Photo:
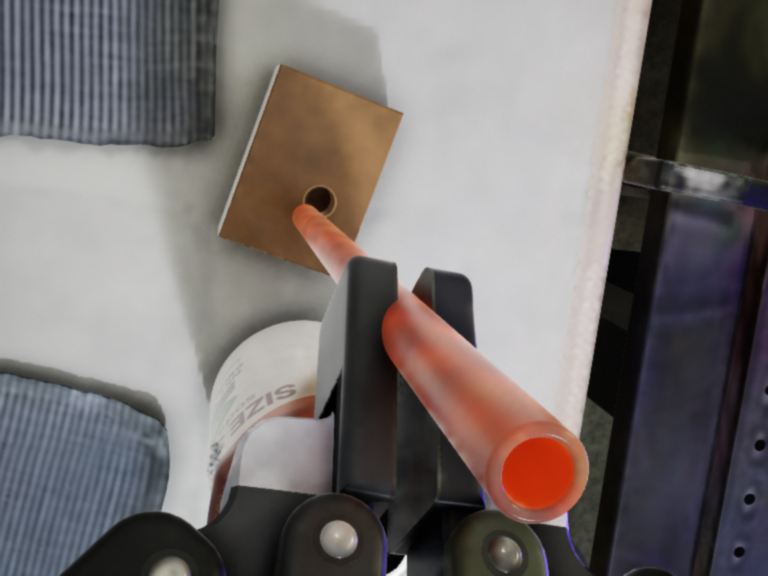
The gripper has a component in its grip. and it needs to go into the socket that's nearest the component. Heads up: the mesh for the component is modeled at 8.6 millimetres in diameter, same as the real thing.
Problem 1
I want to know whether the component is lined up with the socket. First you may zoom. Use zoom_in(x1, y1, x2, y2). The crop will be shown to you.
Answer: zoom_in(230, 150, 350, 270)
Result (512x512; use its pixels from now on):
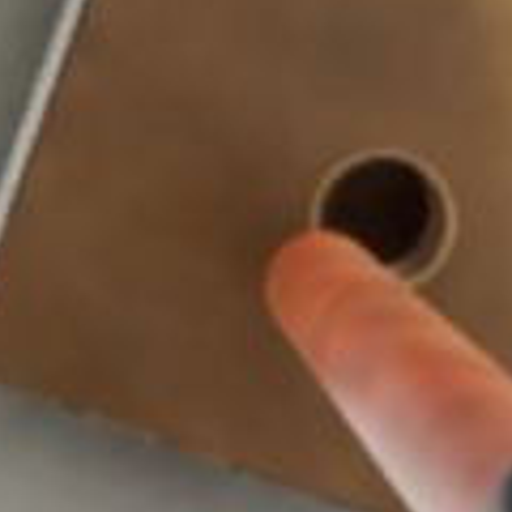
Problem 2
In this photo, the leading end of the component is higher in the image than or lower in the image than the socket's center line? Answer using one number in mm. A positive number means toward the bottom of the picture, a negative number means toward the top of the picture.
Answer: +4
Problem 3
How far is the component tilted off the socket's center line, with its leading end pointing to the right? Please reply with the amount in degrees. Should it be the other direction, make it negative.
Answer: +1
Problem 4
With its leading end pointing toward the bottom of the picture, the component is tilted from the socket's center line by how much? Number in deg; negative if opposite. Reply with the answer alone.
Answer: +1
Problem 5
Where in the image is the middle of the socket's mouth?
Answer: [383, 221]
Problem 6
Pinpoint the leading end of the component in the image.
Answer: [321, 287]
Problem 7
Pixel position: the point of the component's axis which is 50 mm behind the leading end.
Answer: [386, 359]
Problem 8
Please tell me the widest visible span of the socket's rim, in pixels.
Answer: 129 px
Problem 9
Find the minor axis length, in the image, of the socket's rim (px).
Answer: 127 px
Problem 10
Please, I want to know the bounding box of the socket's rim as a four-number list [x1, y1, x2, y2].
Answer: [319, 157, 447, 285]
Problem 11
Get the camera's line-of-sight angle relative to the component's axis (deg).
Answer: 7°
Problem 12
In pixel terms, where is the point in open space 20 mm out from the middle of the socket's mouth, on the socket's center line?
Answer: [413, 248]
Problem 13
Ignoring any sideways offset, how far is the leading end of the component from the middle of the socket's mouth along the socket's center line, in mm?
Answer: Can't tell exactly when looking along the axis: about 0 to 20 mm. A look from the side would settle it.
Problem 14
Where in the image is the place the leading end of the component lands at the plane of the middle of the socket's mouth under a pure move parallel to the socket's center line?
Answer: [311, 274]
